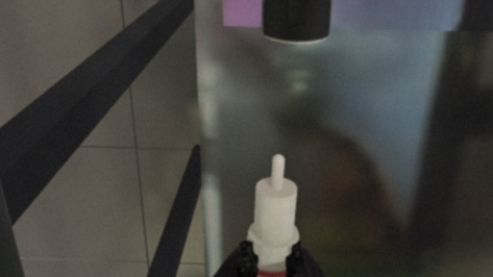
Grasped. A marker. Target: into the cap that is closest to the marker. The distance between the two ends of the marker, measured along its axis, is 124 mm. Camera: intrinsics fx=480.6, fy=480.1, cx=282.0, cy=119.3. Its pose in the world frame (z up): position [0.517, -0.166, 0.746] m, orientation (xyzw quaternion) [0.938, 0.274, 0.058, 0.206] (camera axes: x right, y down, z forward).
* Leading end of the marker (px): (278, 154)
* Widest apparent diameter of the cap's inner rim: 57 px
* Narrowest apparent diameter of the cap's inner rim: 15 px
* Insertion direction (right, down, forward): [0.03, -0.91, -0.42]
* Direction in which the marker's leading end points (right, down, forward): [0.06, -0.92, -0.39]
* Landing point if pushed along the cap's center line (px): (282, 31)

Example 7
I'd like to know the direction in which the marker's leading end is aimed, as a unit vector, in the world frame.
[-0.48, 0.87, -0.03]

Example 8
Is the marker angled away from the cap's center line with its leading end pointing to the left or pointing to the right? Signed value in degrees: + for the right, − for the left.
2

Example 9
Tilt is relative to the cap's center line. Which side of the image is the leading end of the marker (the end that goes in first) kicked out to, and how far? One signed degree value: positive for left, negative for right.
-2°

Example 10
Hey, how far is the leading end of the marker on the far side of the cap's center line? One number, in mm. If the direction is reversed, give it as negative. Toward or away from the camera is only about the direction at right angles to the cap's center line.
1.8

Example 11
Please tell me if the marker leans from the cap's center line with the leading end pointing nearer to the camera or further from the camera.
Further

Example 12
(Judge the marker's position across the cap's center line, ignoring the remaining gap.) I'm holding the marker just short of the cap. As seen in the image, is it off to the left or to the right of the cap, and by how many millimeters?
To the left, 2.0 mm

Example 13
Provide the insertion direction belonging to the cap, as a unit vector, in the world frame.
[-0.51, 0.86, 0.01]
